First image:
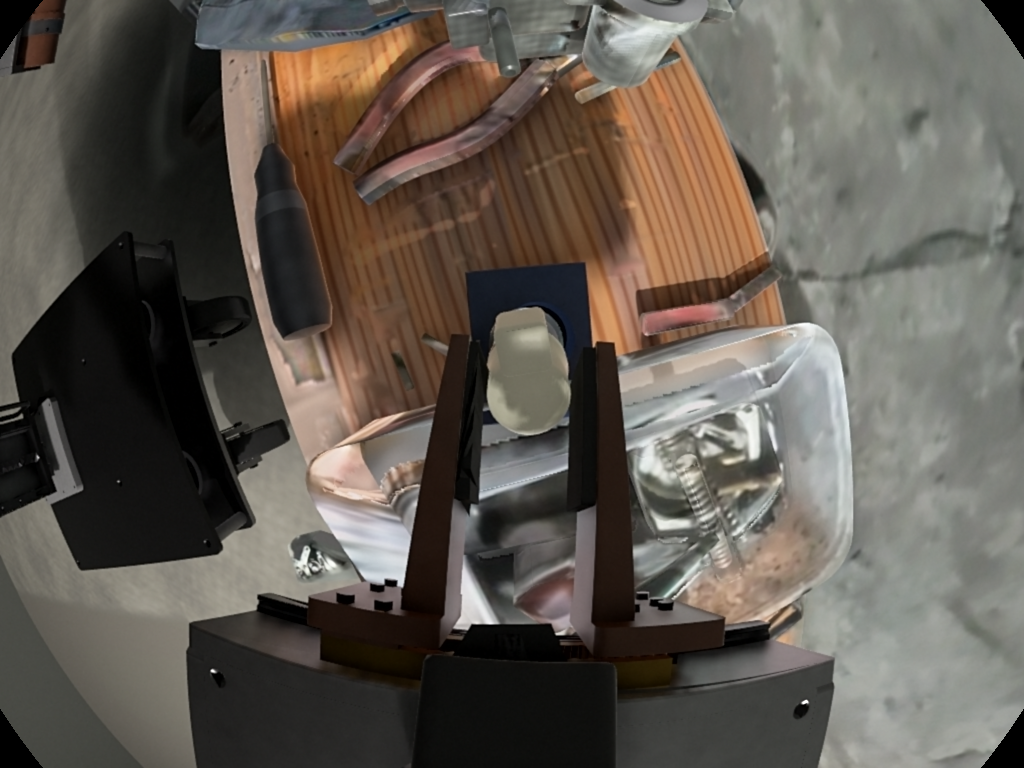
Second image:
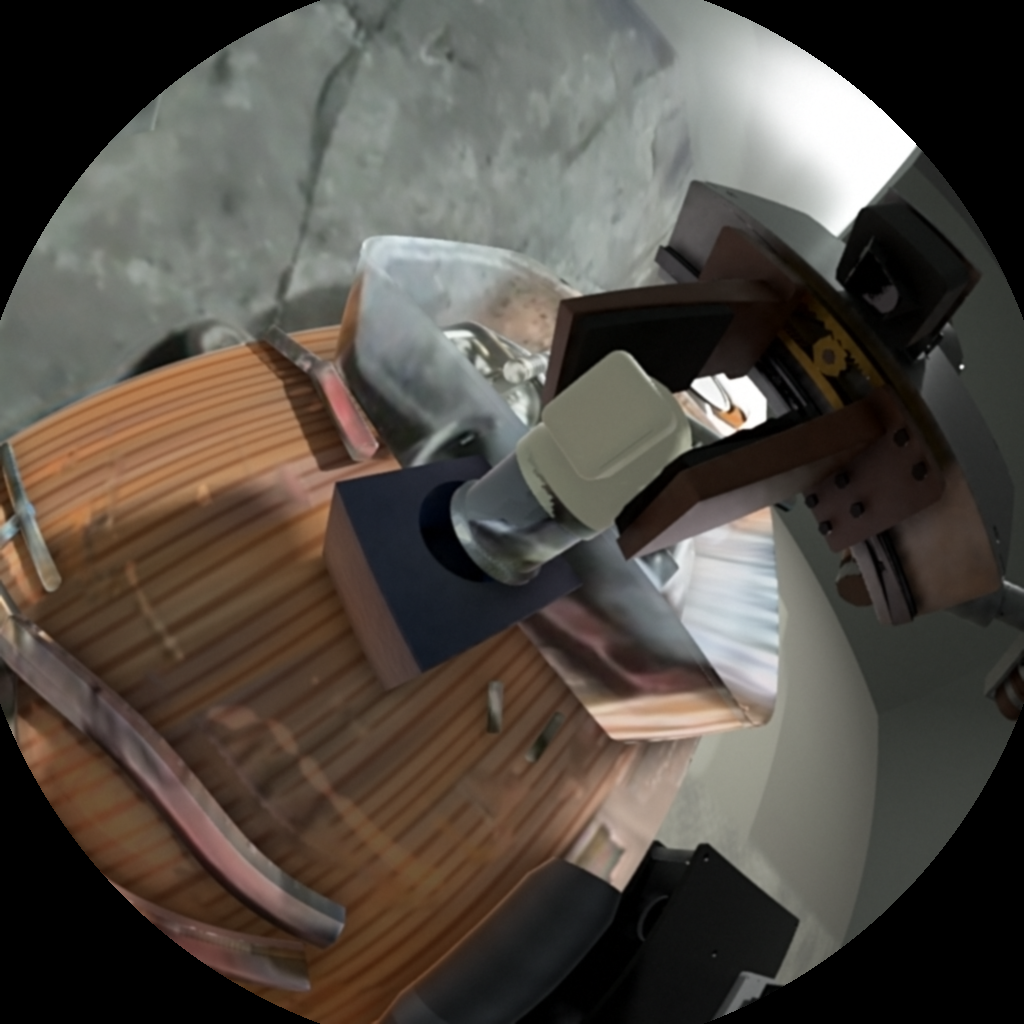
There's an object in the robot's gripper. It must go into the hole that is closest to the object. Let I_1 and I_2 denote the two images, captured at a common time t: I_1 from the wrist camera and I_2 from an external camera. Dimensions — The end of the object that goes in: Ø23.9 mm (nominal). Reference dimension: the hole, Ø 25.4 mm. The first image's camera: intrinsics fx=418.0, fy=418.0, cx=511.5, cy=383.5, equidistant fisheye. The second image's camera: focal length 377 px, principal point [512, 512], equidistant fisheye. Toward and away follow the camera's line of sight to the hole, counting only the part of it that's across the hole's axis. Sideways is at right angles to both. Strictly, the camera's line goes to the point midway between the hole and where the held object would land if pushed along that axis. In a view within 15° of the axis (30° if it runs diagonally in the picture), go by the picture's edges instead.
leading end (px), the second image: [496, 532]
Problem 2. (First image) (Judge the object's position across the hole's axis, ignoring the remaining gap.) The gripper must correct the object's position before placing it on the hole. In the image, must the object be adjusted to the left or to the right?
To the right
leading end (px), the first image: [526, 343]
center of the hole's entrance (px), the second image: [474, 528]
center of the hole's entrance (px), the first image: [537, 339]
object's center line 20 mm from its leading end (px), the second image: [570, 478]
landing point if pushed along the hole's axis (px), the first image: [525, 342]
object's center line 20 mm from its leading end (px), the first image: [527, 368]
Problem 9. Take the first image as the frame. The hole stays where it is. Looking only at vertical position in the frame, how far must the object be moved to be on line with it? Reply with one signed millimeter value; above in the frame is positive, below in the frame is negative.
+1.1 mm
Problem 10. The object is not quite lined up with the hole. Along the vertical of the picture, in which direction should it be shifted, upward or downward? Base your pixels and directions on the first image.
Upward
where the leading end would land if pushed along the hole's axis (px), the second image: [485, 543]
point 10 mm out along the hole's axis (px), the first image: [539, 340]
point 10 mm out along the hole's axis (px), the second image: [495, 504]
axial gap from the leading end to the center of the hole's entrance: 0.0049 m
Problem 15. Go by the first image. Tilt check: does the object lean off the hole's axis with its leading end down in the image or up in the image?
up
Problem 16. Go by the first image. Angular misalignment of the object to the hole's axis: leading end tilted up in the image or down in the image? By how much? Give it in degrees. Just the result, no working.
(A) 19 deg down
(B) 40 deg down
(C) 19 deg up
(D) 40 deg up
C
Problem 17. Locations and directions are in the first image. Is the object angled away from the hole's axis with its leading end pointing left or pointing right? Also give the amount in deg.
0 deg
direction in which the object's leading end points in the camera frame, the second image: [-0.71, 0.53, 0.47]
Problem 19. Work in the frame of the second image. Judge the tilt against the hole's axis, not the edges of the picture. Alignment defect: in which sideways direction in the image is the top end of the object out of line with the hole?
Right
